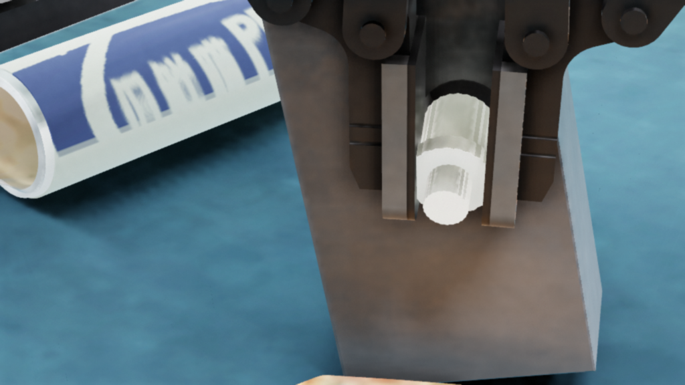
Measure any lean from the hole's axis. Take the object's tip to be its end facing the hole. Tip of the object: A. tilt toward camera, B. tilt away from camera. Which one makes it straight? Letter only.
B
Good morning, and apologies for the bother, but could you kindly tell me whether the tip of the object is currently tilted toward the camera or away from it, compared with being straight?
Toward
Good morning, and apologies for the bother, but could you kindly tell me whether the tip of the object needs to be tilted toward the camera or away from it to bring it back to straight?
Away
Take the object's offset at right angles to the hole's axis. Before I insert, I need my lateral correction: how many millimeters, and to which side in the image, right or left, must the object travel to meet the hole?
0.8 mm, right
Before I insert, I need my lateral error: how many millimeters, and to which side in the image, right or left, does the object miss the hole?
0.8 mm, left
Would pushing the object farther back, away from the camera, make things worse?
No
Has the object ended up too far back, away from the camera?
No
